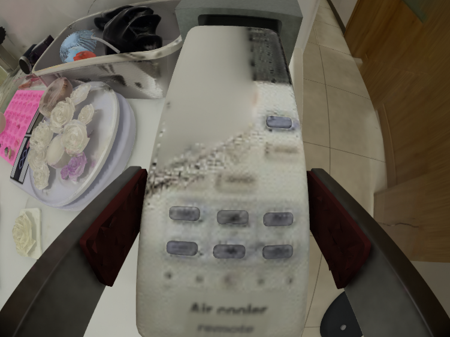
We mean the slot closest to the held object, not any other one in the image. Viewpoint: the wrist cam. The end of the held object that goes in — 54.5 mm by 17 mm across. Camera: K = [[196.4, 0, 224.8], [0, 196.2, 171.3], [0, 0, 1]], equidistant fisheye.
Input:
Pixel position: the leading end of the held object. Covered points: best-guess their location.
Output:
(234, 35)
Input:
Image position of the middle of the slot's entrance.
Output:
(239, 26)
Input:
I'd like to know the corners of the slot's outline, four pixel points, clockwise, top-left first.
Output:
(197, 14), (283, 20), (278, 41), (200, 35)
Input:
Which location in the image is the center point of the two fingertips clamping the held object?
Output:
(226, 189)
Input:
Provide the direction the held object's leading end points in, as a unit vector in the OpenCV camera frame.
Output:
[0.05, -0.95, 0.32]
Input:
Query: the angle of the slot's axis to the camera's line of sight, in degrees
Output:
30.9
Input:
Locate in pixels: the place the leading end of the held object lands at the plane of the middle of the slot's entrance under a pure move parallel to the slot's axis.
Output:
(236, 24)
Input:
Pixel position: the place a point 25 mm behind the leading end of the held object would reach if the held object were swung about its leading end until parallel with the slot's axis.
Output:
(229, 59)
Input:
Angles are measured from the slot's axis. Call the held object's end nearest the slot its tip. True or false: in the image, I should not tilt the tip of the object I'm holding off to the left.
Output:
True
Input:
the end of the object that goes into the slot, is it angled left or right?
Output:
left
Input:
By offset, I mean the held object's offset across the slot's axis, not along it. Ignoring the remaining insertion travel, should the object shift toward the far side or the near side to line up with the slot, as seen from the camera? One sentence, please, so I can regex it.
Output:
It should shift toward the far side.
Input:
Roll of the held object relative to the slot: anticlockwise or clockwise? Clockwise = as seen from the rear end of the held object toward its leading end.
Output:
Clockwise
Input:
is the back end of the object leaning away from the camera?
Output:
no
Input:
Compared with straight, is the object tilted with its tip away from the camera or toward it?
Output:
It's tilted with its tip away from the camera.
